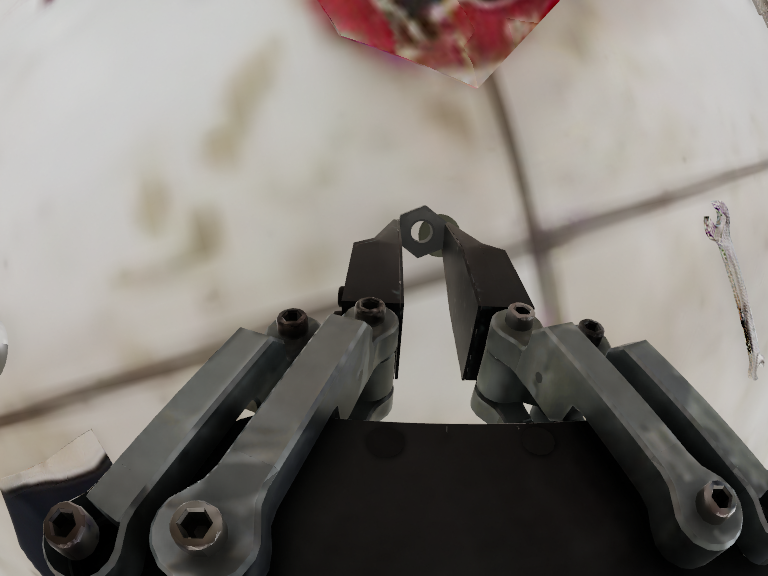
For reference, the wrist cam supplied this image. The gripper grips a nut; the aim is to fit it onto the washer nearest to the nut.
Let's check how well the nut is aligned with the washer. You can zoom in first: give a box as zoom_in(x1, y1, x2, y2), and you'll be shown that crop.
zoom_in(320, 160, 500, 340)
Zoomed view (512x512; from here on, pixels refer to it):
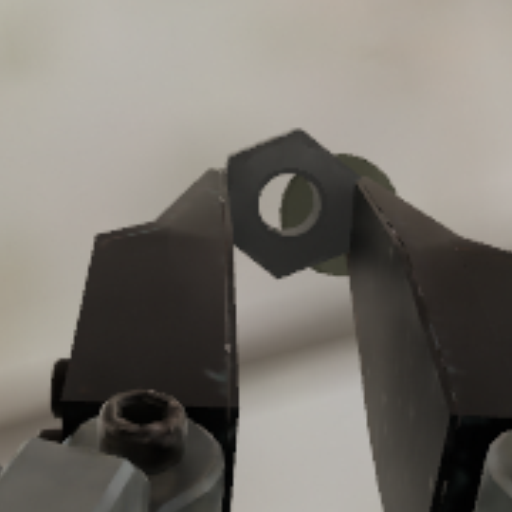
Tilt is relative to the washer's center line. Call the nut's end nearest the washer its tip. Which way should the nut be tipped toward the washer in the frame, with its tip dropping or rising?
dropping
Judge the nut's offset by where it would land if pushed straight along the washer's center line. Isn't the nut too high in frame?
Yes
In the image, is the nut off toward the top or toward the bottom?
Top
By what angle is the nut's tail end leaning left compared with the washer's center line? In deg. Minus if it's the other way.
+7.6
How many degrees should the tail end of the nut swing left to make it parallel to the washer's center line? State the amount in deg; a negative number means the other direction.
-7.6
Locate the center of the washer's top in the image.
(343, 215)
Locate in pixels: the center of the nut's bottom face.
(284, 199)
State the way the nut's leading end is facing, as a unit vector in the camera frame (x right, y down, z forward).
[0.01, -0.22, 0.97]
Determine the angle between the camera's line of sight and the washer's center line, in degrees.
15.4 deg
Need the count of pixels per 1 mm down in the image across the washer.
7.8
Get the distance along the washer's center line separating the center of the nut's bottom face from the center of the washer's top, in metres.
0.0095 m
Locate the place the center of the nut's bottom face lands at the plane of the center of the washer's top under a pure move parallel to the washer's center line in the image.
(268, 200)
